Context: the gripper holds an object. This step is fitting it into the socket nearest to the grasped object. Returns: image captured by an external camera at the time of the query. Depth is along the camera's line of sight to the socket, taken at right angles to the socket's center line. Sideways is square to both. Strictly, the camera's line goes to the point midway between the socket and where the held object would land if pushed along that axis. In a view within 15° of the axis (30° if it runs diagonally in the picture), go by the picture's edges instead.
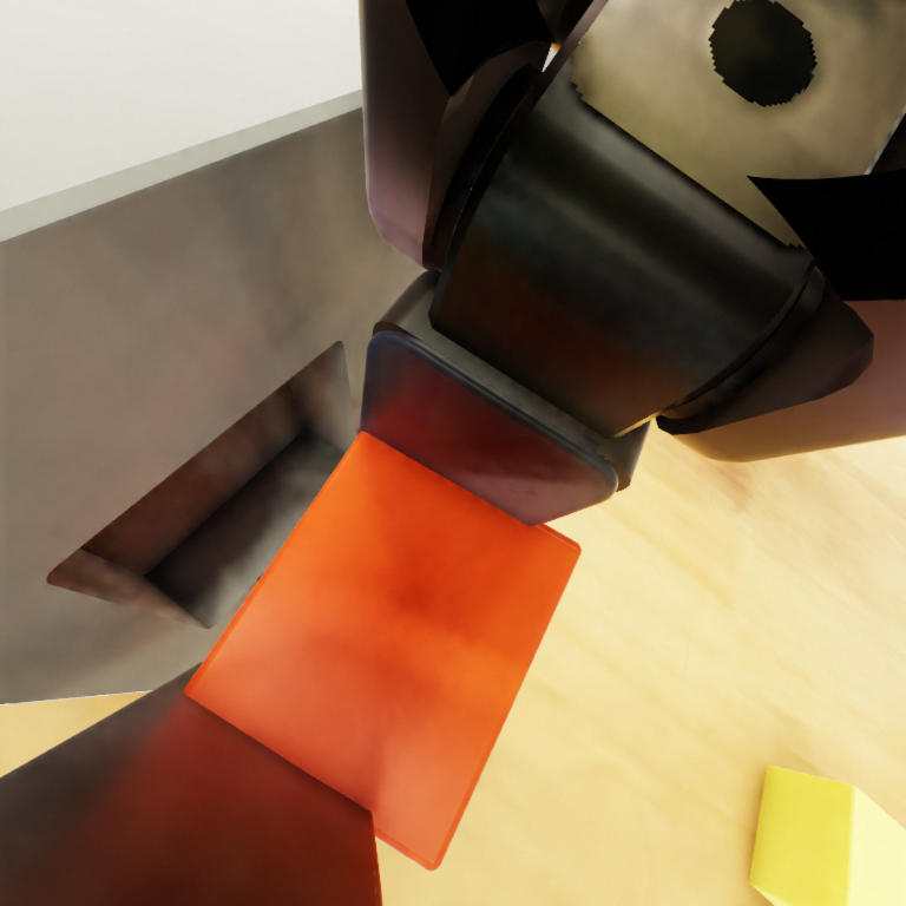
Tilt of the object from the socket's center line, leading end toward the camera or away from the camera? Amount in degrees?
3 deg toward

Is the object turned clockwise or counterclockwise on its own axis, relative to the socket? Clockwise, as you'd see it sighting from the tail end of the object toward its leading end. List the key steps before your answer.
Across its leading end, its midline runs from (247, 664) to (385, 452)
Matched to the socket, that would run from (234, 669) to (386, 462)
So it's rolled about 15° counterclockwise
So: counterclockwise

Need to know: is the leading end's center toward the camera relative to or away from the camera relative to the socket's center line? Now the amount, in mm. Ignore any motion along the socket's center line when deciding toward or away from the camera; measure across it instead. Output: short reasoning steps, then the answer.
Leading end at (322, 549), socket at (270, 499)
Gap along the axis ≈ 9.3 mm
Pushed straight in, it lands at (272, 513)
Its miss has a component of 11.3 px away from the camera
Scale that way ≈ 3.05 px/mm
Offset = 11.3 / 3.05 = 3.7 mm
So: 3.7 mm away

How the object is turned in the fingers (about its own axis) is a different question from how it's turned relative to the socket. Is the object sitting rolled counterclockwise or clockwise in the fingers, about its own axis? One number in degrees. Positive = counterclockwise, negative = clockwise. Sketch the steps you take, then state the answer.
Across its leading end, its midline runs from (247, 664) to (385, 452)
Square in the fingers, that would run from (238, 668) to (386, 457)
So it's rolled about 9° counterclockwise
So: 9

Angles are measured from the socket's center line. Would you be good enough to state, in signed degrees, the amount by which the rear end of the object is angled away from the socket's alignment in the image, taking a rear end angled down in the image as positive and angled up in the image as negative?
-4°

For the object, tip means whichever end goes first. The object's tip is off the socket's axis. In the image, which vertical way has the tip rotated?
Down

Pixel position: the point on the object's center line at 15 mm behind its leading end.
(412, 604)

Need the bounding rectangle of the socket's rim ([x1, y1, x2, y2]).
[29, 332, 360, 629]

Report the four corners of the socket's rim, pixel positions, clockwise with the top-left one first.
(29, 587), (346, 332), (360, 466), (211, 629)

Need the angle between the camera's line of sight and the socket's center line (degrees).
64

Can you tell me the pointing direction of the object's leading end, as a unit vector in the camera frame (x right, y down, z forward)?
[-0.87, -0.49, 0.08]

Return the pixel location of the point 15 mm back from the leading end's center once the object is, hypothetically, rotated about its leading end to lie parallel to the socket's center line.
(407, 612)
